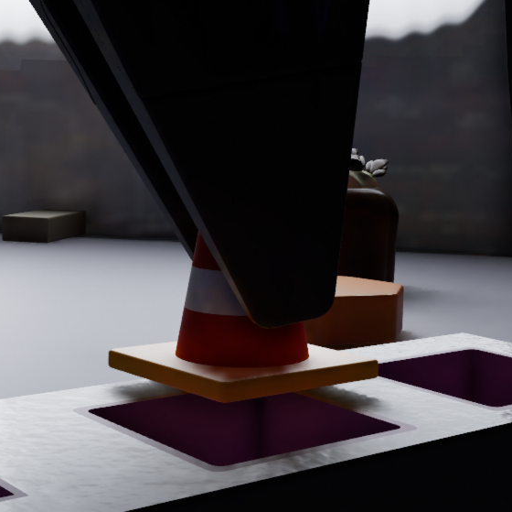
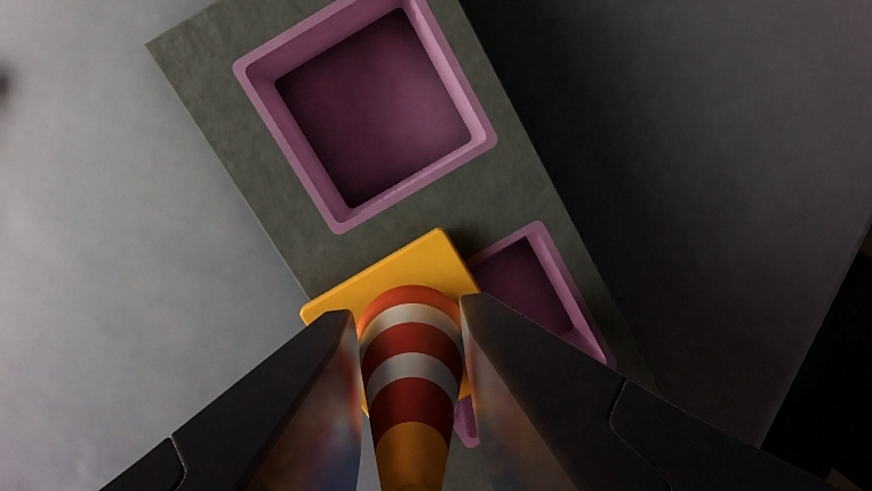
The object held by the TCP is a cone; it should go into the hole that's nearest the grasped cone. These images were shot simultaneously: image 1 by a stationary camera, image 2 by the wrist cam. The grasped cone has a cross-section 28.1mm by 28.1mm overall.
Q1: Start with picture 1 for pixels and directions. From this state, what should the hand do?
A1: Shift the cone 16 mm toward the camera. Then push it straight in.
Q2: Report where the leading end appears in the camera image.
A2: [241, 372]
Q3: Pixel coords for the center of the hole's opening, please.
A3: [242, 418]
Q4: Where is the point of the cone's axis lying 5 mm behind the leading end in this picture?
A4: [242, 337]
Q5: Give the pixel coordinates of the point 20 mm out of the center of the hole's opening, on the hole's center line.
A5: [246, 262]
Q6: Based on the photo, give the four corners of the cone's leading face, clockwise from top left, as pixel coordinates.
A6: [104, 366], [256, 347], [381, 378], [223, 404]
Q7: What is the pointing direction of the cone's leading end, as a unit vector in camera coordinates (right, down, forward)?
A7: [-0.02, 1.00, 0.03]
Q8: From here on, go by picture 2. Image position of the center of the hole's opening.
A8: [502, 338]
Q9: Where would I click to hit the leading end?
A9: [412, 333]
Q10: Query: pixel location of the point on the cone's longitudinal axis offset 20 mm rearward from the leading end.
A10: [412, 385]
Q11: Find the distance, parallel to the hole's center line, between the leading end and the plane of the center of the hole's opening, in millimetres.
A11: 2 mm
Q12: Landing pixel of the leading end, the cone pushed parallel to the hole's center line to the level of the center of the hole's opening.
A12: [412, 329]
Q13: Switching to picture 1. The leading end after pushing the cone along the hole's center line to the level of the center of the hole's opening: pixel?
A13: [241, 388]
